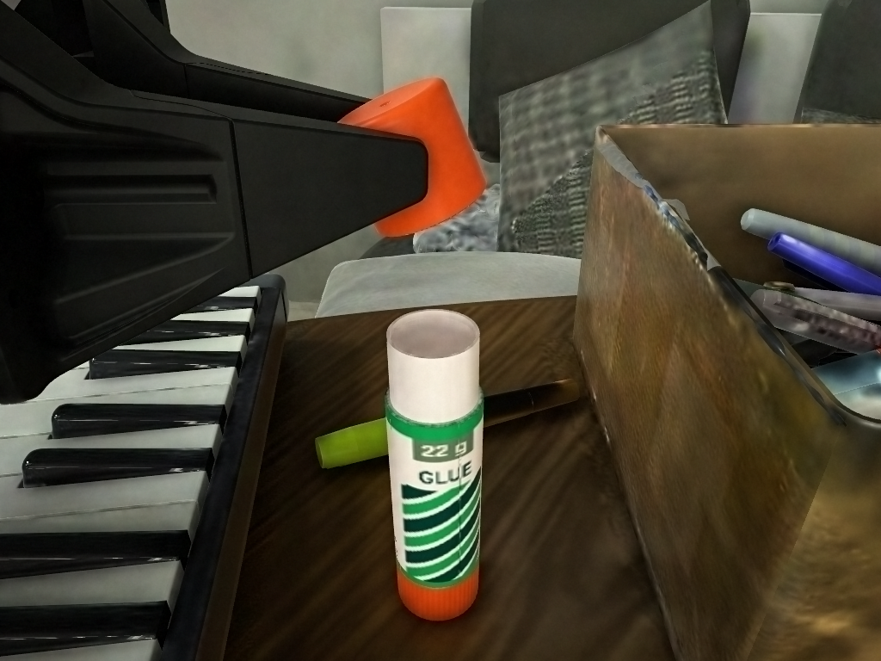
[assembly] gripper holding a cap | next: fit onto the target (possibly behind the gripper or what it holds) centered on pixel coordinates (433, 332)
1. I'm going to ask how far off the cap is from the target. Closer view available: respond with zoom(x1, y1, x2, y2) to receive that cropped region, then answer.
zoom(210, 50, 590, 430)
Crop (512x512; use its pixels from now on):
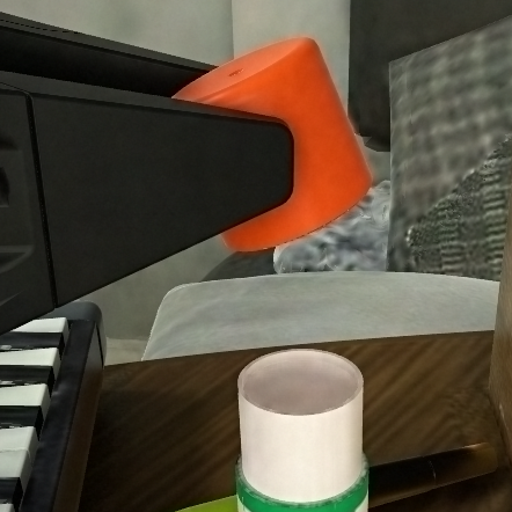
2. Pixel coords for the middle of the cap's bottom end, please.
(298, 210)
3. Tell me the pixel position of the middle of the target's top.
(300, 380)
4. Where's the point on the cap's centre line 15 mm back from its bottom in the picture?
(258, 123)
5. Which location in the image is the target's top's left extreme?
(236, 381)
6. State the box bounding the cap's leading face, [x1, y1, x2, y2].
[225, 170, 373, 252]
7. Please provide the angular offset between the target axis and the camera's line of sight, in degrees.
58
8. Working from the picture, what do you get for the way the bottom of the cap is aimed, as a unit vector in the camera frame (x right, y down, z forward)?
[0.39, 0.80, 0.46]
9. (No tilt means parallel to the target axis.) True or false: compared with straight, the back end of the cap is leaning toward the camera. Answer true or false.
false
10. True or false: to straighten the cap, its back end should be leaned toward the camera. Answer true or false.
true
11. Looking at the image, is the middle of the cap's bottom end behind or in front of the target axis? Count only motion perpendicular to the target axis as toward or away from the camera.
in front
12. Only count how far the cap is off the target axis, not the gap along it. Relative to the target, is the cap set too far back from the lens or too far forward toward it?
Too far forward toward the lens, 2 mm.
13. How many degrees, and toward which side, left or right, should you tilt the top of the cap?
22 degrees, right
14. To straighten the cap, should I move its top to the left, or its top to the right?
Top to the right
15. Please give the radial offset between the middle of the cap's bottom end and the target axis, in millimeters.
2
